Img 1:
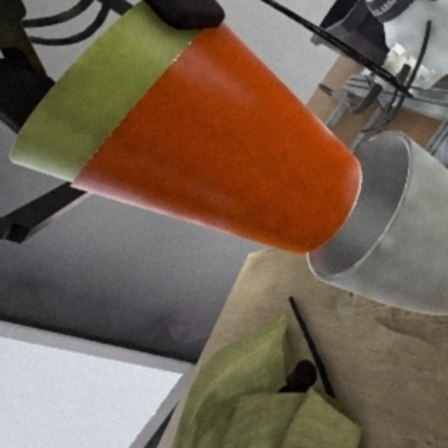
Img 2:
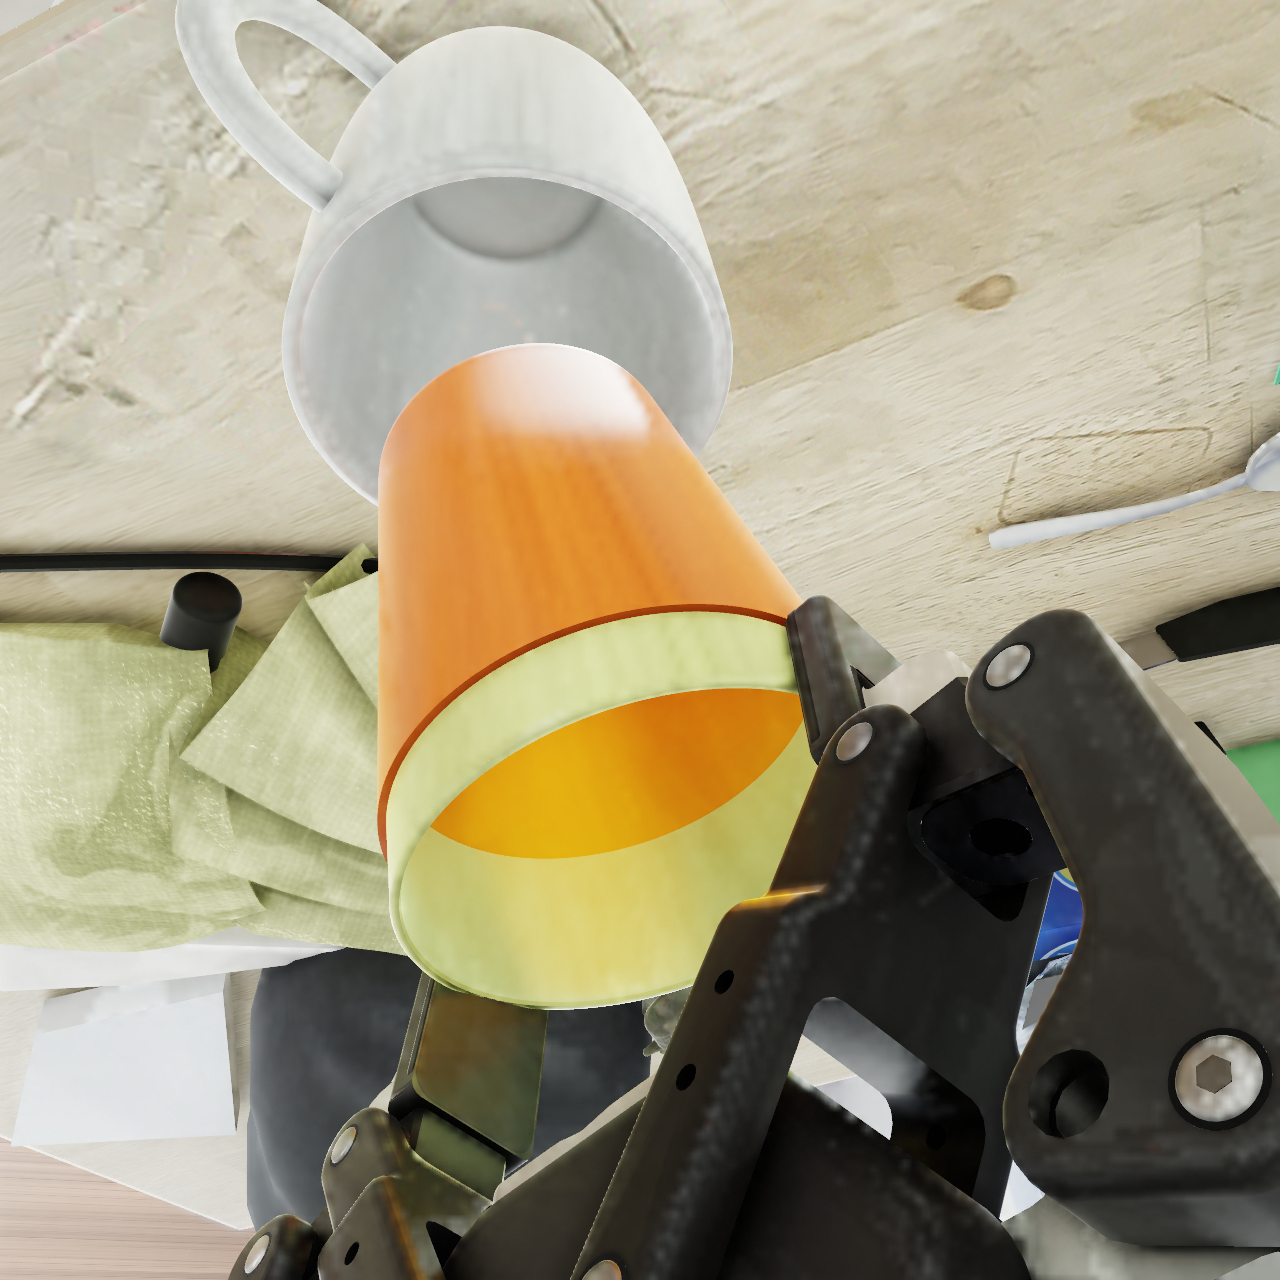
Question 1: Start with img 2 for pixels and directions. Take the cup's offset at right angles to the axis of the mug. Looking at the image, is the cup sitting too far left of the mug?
No
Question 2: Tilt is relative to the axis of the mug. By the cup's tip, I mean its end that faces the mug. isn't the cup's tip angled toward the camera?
no
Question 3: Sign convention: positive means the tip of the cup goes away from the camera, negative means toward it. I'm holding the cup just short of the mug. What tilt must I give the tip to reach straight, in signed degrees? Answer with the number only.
-3
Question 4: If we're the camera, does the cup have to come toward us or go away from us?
toward us
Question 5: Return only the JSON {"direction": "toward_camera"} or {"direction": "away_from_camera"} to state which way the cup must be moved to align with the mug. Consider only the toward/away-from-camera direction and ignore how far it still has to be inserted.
{"direction": "toward_camera"}
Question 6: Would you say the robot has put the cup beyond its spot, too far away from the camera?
Yes
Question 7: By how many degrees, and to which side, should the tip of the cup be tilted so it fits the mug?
10° to the right
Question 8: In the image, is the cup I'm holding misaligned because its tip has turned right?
No
